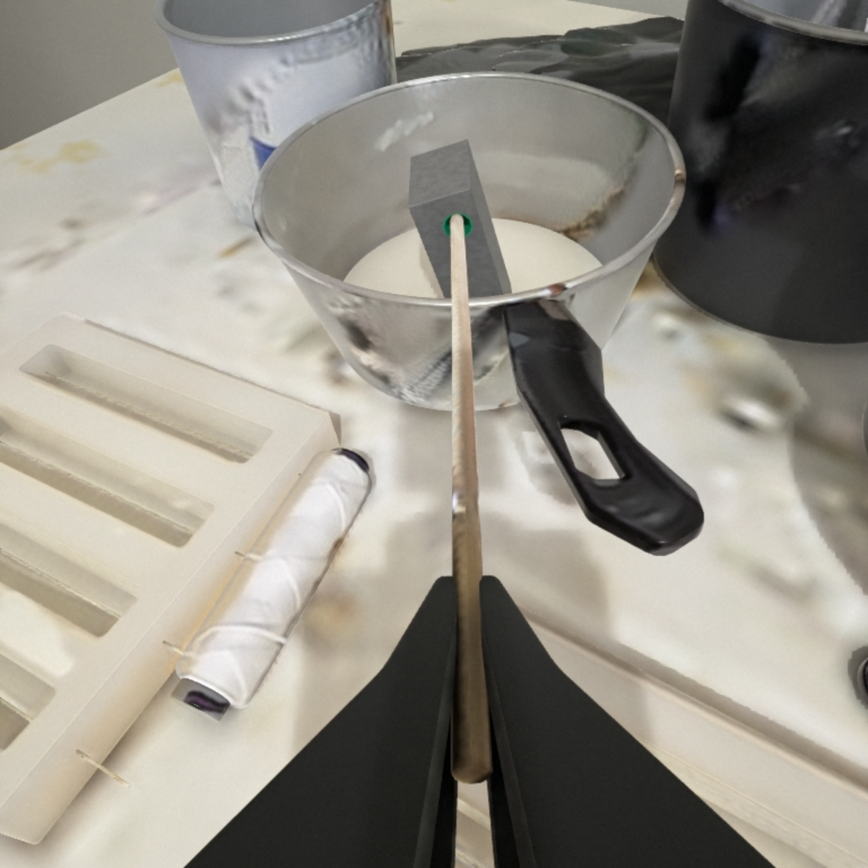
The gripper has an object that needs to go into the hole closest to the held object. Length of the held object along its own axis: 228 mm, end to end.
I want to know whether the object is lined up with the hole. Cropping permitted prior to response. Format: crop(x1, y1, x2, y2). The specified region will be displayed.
crop(400, 160, 520, 280)
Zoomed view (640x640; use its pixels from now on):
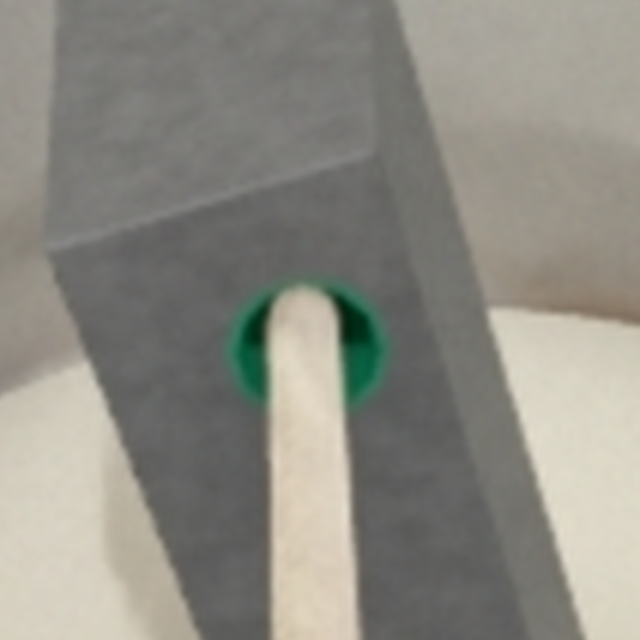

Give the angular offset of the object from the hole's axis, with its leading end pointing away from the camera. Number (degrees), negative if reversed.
15.0

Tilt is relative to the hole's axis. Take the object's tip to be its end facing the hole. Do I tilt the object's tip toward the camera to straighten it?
Yes.

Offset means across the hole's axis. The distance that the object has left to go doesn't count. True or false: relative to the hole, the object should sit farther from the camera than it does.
True

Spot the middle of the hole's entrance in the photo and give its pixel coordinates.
[308, 351]

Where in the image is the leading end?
[303, 317]

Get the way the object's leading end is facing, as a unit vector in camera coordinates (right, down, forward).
[0.02, -0.57, 0.82]

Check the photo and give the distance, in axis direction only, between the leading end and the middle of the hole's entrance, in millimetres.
2 mm

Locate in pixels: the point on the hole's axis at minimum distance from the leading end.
[308, 363]

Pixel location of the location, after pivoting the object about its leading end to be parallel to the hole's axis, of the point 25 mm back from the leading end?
[309, 511]

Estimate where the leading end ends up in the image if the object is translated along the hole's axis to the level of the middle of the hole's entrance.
[302, 305]

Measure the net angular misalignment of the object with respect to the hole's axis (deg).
15.0°
